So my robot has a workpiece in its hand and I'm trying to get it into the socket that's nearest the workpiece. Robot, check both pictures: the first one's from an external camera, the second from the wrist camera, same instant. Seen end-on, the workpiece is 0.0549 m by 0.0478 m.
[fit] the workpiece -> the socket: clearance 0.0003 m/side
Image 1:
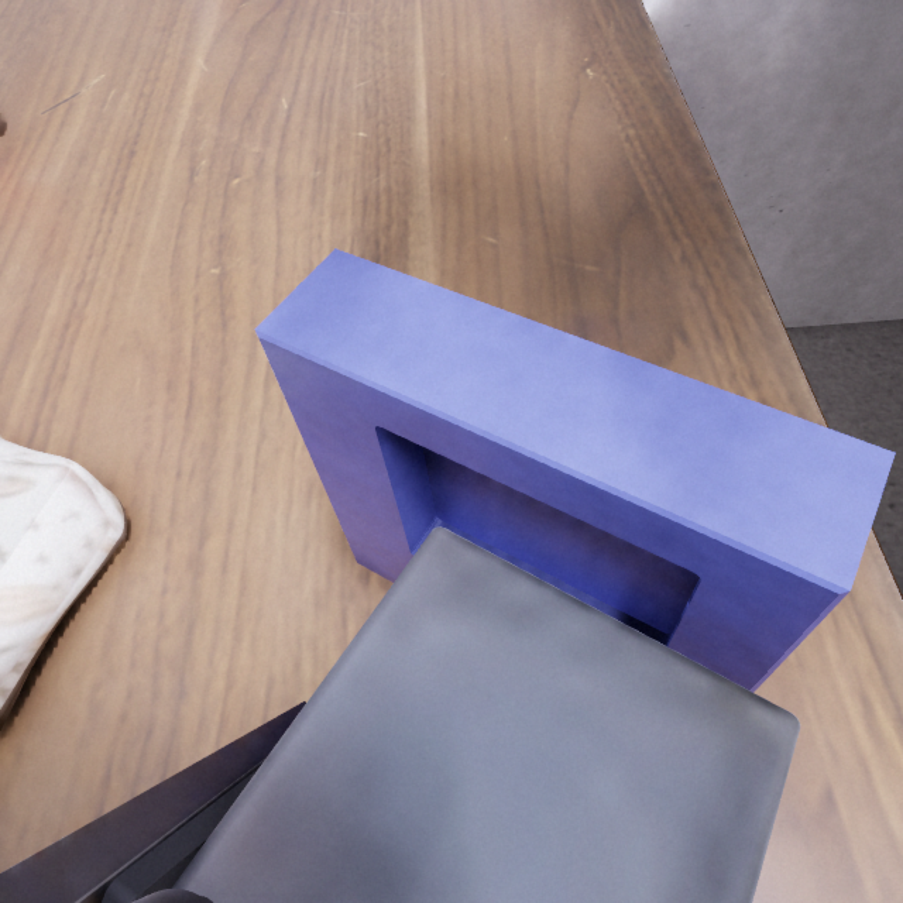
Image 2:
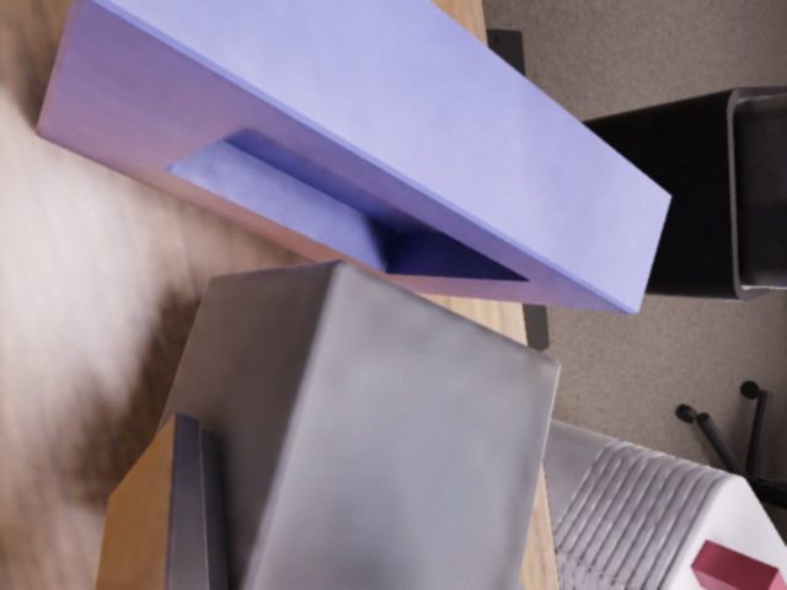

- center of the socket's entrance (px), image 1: (522, 563)
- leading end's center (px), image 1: (575, 673)
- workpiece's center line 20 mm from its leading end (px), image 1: (519, 786)
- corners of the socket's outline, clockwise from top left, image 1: (373, 423), (703, 576), (649, 682), (411, 554)
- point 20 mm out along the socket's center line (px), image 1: (465, 659)
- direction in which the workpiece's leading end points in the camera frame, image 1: [0.51, -0.66, 0.55]
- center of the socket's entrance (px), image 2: (338, 222)
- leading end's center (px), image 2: (382, 316)
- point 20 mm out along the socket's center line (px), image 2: (301, 324)
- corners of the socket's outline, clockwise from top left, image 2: (162, 168), (247, 124), (533, 282), (386, 273)
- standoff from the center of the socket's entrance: 12.7 mm
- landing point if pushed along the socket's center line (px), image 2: (403, 256)
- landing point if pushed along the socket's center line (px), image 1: (608, 609)
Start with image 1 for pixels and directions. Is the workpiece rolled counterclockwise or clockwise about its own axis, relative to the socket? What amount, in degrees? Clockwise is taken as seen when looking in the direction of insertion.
4.2° clockwise
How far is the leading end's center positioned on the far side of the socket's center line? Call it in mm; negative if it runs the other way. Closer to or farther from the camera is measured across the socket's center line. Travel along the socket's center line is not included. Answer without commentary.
-1.1
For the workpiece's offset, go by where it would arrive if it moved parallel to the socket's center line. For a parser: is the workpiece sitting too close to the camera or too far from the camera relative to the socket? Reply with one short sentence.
It is too close to the camera.
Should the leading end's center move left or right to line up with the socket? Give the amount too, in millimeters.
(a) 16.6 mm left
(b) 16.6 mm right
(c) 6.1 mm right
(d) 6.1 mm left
a
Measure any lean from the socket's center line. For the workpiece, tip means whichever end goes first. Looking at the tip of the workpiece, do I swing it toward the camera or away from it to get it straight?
Toward
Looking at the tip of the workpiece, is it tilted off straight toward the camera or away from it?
Away
